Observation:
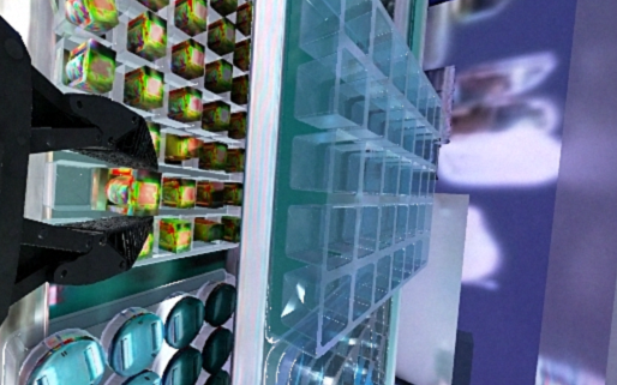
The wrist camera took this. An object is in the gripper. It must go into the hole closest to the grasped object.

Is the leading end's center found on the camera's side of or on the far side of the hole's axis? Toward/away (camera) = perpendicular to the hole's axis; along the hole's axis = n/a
Far side
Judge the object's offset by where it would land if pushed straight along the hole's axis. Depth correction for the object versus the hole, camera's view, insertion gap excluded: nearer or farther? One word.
nearer
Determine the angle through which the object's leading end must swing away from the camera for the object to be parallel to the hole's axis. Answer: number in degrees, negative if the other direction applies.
0
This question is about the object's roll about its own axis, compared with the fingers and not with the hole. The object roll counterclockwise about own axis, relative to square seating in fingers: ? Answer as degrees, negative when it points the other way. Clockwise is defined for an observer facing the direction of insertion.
0
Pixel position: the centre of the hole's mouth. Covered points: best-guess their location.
(83, 187)
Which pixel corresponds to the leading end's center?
(112, 189)
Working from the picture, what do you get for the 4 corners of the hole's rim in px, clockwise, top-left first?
(56, 159), (109, 165), (106, 211), (53, 211)
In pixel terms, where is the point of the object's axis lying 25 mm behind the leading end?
(128, 191)
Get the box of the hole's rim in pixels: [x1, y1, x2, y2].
[53, 159, 109, 211]
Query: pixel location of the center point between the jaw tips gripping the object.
(150, 193)
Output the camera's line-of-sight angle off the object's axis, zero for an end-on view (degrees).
26
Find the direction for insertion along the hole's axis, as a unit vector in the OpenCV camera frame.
[-0.78, -0.07, 0.62]
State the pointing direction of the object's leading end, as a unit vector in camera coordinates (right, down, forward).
[-0.78, -0.07, 0.62]
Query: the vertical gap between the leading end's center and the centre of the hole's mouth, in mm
18.5
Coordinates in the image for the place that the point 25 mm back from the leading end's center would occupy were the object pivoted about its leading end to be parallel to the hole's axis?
(128, 191)
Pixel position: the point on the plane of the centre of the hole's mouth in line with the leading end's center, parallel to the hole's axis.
(102, 188)
